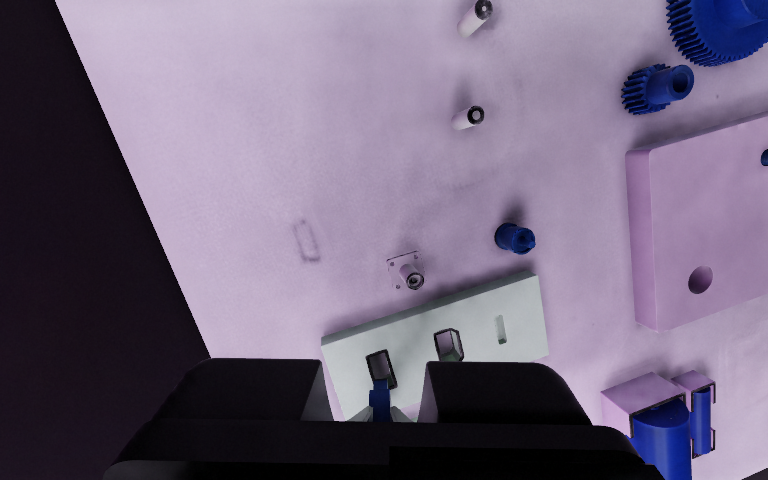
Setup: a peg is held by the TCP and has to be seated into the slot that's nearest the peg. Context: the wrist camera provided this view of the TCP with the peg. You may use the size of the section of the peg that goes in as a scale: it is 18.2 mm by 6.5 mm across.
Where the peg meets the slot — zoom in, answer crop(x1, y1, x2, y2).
crop(300, 340, 420, 460)
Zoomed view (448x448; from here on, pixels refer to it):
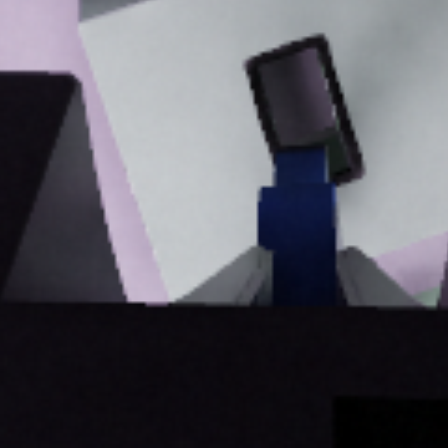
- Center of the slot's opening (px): (305, 119)
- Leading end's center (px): (307, 203)
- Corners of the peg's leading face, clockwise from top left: (275, 147), (325, 143), (339, 257), (291, 261)
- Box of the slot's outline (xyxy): [255, 45, 352, 192]
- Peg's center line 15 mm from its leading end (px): (305, 293)
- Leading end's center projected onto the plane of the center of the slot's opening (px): (301, 178)
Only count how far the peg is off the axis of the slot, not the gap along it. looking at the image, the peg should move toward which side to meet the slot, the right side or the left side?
the right side
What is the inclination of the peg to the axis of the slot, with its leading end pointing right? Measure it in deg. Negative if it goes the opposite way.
+12
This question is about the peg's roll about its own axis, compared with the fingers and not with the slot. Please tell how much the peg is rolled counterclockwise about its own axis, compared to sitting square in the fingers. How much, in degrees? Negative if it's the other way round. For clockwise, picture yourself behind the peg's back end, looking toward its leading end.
+7
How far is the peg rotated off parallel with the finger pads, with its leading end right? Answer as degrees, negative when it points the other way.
0
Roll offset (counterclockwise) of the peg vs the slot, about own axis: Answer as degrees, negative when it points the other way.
-8
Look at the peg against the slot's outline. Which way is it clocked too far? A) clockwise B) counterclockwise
A
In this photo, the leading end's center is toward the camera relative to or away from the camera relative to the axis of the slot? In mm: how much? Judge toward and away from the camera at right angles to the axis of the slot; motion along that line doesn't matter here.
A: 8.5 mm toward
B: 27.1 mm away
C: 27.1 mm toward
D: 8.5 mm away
D
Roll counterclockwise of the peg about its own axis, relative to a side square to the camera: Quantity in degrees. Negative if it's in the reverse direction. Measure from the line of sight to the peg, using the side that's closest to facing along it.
+8
